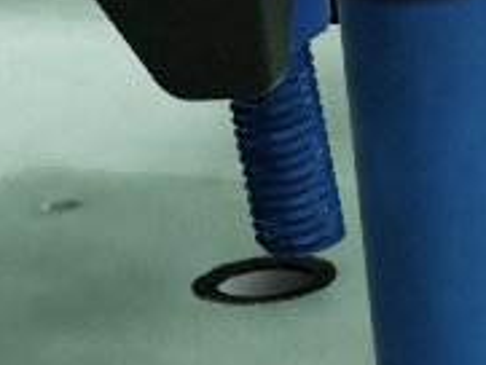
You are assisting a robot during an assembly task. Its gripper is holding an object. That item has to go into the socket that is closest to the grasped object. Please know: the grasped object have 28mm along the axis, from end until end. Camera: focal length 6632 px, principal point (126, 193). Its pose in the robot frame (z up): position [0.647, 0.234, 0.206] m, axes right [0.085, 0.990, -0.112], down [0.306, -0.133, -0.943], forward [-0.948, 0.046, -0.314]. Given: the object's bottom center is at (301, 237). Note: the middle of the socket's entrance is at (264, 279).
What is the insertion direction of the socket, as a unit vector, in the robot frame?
[0.00, 0.00, -1.00]
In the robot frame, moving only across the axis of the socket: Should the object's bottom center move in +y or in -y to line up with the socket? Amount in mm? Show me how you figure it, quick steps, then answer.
Move right ≈ -3.6 mm, along [0.07, 1.00, 0.00]
Move away from the camera ≈ 3.2 mm, along [-1.00, 0.07, 0.00]
y: -3.6 × 1.0 + 3.2 × 0.07 = -3.4 mm
Final answer: 3.4 mm -y
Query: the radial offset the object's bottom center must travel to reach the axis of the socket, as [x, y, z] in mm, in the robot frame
[-3.4, -3.3, 0.0]
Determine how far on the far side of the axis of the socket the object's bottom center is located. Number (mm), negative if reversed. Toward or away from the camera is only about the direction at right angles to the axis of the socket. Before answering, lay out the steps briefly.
Bottom at (301, 237), socket at (264, 279)
Gap along the axis ≈ 4.5 mm
Pushed straight in, it lands at (306, 286)
Its miss has a component of 12.0 px toward the camera
Scale that way ≈ 3.77 px/mm
Offset = 12.0 / 3.77 = 3.2 mm
Final answer: -3.2
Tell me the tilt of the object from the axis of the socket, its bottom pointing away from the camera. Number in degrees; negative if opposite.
6
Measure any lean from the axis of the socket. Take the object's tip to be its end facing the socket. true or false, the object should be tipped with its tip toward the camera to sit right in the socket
true
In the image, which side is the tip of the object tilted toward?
Right
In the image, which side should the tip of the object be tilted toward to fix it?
Left
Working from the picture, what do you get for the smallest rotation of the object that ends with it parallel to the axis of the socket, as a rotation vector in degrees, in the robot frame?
[-5, -6, 0]
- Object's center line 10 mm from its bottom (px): (281, 134)
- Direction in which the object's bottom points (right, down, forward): [0.18, 0.89, 0.41]
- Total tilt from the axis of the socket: 7 degrees
